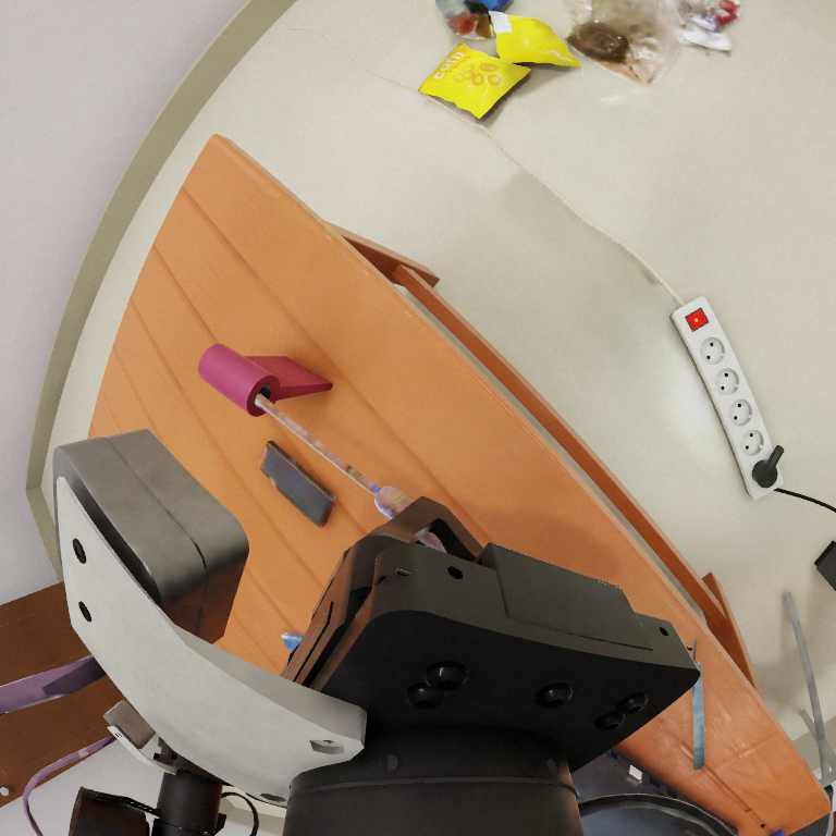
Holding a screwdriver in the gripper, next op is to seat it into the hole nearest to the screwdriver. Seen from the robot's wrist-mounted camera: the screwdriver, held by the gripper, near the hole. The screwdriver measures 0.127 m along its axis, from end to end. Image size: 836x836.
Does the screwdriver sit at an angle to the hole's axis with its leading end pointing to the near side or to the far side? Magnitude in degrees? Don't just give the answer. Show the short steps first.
Leading end at (256, 398)
50 mm back along its center line: (336, 461)
If it were straight, that would be at (339, 452)
The difference has a component of 2.3 px to the far side
At about 1.04 px/mm, that's 2.3 / 1.04 = 2.2 mm
Its back end leans asin(2.2 / 50) = 3° that way, so its leading end points to the near side
So: near side, 3°
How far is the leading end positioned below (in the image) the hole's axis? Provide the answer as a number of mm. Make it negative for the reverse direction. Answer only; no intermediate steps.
2.5
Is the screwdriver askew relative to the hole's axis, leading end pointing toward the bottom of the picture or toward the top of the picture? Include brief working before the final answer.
Leading end at (256, 398)
50 mm back along its center line: (336, 461)
If it were straight, that would be at (339, 452)
The difference has a component of 8.8 px toward the bottom of the picture
At about 2.47 px/mm, that's 8.8 / 2.47 = 3.6 mm
Its back end leans asin(3.6 / 50) = 4° that way, so its leading end points toward the top of the picture
So: up
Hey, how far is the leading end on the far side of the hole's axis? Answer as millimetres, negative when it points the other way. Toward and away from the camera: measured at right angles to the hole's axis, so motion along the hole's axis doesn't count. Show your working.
Leading end at (256, 398), hole at (263, 396)
Gap along the axis ≈ 0.7 mm
Pushed straight in, it lands at (255, 397)
Its miss has a component of 6.2 px to the near side
Scale that way ≈ 1.31 px/mm
Offset = 6.2 / 1.31 = 4.7 mm
So: -4.7
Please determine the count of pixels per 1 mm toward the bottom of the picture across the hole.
2.1
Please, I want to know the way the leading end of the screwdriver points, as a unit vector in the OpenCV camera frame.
[-0.80, -0.53, 0.28]
